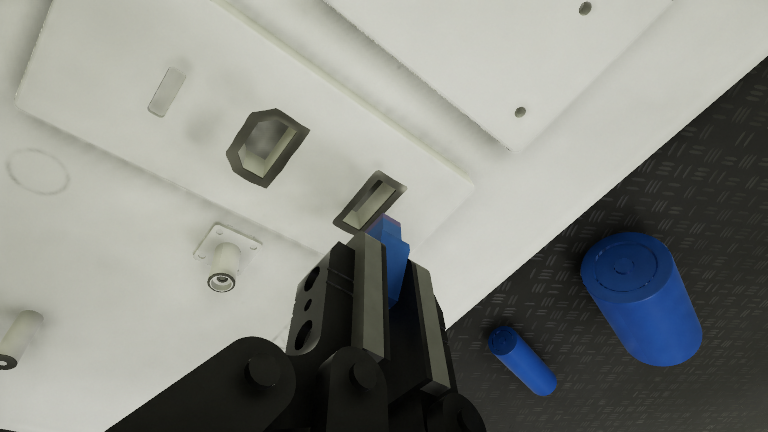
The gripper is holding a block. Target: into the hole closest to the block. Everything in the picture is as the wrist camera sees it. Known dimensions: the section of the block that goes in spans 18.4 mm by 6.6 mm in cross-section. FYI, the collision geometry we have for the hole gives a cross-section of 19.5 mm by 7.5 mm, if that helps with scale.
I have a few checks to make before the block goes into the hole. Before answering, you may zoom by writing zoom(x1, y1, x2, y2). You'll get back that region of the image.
zoom(300, 150, 420, 270)
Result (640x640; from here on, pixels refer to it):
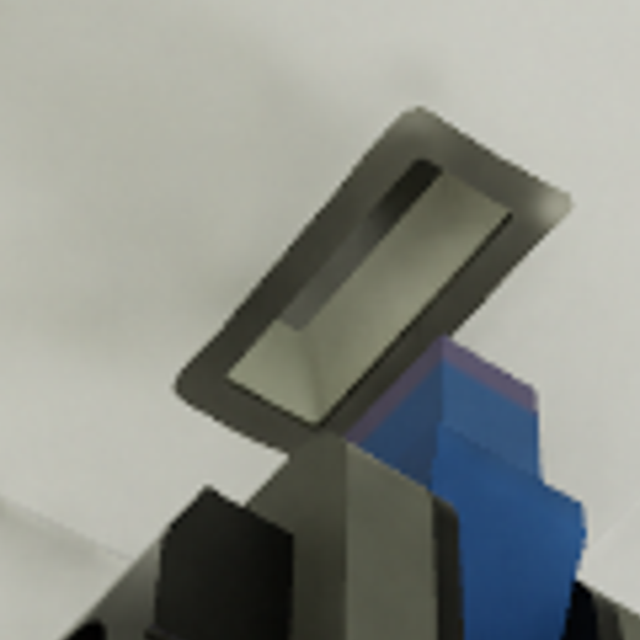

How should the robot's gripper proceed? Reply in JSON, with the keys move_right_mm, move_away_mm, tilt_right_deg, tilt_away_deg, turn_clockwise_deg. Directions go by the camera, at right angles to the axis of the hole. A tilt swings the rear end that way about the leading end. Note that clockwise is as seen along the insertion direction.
{"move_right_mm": 0.7, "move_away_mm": -1.9, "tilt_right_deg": 8, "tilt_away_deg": -1, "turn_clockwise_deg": 2}

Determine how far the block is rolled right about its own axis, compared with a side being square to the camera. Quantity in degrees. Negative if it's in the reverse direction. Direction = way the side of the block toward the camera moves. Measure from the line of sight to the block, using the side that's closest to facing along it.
36
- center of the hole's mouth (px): [366, 299]
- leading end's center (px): [389, 464]
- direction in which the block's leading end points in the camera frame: [-0.01, -0.62, 0.78]
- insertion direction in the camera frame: [-0.15, -0.59, 0.79]
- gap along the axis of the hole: 13.2 mm
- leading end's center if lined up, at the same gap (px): [395, 436]
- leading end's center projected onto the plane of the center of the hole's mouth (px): [360, 326]
